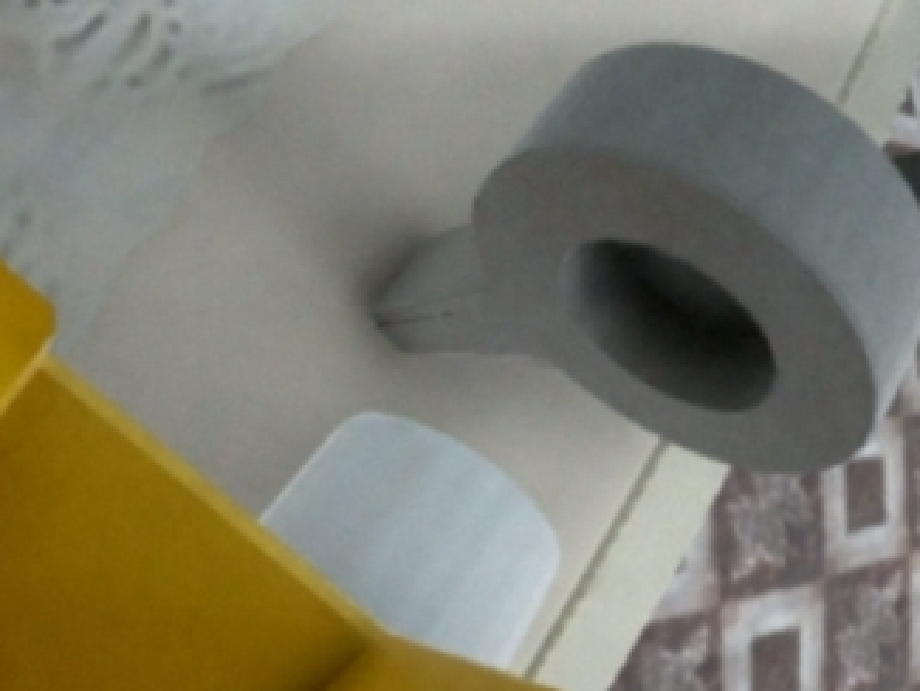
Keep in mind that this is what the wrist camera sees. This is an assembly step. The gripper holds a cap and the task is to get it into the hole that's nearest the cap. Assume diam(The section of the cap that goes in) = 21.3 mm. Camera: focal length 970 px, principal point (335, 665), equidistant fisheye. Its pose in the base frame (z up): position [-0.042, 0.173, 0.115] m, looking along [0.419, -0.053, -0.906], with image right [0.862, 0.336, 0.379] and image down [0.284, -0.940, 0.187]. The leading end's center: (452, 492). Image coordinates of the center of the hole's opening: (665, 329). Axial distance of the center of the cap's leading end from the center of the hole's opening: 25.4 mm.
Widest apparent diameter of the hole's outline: 246 px
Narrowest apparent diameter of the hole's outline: 124 px
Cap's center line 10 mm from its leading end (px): (382, 595)
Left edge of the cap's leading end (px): (344, 422)
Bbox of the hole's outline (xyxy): [559, 239, 776, 411]
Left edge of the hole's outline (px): (561, 261)
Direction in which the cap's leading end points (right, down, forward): [0.55, -0.82, 0.16]
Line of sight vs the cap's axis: 68.4 deg
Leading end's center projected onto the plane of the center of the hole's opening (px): (610, 264)
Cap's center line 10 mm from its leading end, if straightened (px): (380, 596)

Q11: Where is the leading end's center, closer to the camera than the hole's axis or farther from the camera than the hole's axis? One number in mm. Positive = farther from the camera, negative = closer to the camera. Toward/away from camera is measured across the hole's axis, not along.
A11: -4.1

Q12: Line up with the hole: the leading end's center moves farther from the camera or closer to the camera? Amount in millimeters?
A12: Farther, 4.1 mm

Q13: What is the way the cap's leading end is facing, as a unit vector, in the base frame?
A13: [0.31, 0.95, -0.09]

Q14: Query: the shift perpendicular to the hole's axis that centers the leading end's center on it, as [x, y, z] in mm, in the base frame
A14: [7.9, -2.3, -0.3]

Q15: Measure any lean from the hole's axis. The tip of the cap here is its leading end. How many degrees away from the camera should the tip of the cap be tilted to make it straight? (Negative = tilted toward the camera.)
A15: -5.3°

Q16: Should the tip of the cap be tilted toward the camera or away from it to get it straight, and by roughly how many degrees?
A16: Toward the camera, 5.3°
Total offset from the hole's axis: 8.3 mm
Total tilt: 5.4 deg
